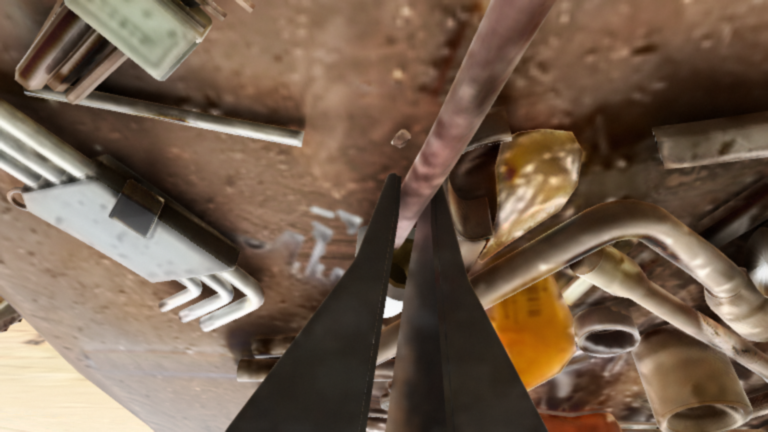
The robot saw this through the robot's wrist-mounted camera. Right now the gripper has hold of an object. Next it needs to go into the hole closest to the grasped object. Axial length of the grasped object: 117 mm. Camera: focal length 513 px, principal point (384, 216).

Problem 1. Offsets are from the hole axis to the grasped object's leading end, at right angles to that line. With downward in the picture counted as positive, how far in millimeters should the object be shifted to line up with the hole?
+6.2 mm
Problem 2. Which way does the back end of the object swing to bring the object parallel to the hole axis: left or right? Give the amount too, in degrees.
left, 1°
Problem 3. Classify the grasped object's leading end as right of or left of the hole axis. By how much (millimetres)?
left, 5.4 mm
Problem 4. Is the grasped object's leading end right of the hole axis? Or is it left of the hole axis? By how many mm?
left, 5.4 mm
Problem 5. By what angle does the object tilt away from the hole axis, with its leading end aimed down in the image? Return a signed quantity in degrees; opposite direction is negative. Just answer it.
+4
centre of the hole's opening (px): (405, 263)
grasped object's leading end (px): (389, 238)
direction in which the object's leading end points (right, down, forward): [-0.16, 0.35, 0.92]
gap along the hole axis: 4.8 mm
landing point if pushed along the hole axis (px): (387, 242)
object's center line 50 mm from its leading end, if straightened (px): (431, 175)
